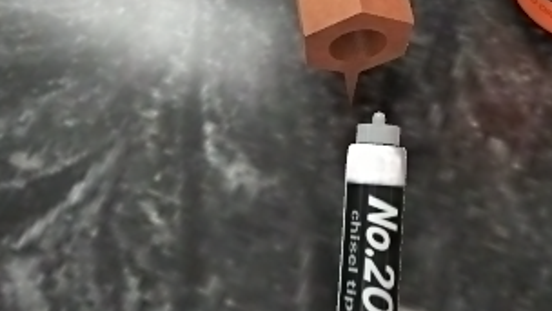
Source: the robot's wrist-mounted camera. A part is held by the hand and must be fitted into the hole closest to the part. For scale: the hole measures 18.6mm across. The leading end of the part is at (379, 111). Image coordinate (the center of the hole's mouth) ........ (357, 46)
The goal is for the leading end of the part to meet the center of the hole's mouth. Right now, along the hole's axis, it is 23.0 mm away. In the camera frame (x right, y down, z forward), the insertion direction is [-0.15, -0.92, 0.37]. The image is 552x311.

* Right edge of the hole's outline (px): (387, 40)
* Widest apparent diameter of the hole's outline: 60 px
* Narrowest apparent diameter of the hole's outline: 30 px
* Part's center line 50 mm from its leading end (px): (369, 284)
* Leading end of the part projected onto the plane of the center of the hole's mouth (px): (366, 44)
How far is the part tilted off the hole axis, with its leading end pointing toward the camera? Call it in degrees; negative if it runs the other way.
+15
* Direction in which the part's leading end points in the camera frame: [0.07, -0.99, 0.10]
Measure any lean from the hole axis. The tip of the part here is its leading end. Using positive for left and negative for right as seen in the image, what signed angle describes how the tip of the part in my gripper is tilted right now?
-14°
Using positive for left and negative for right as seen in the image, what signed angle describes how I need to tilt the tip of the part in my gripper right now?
14°
